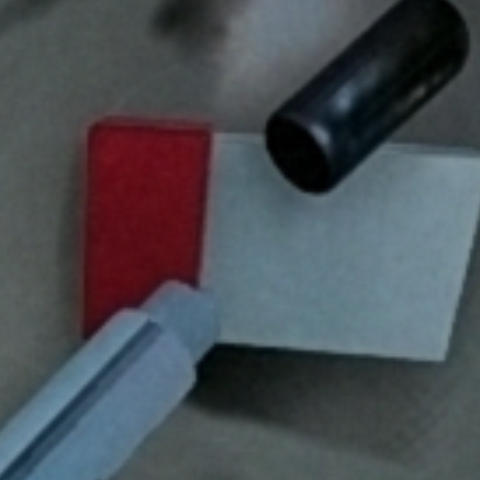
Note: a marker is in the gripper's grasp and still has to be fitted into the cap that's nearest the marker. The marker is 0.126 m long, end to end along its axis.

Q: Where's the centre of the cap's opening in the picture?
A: (296, 157)
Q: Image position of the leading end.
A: (210, 290)
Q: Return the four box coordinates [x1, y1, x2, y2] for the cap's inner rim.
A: [265, 120, 328, 192]
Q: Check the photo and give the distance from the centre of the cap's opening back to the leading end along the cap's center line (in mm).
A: 25 mm
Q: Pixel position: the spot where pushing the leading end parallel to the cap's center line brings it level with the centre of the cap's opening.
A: (327, 182)
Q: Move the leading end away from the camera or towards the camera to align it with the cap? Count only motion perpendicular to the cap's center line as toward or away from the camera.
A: away
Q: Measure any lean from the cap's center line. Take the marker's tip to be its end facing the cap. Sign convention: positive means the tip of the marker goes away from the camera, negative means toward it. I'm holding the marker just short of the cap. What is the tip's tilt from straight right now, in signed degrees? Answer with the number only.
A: 11.5
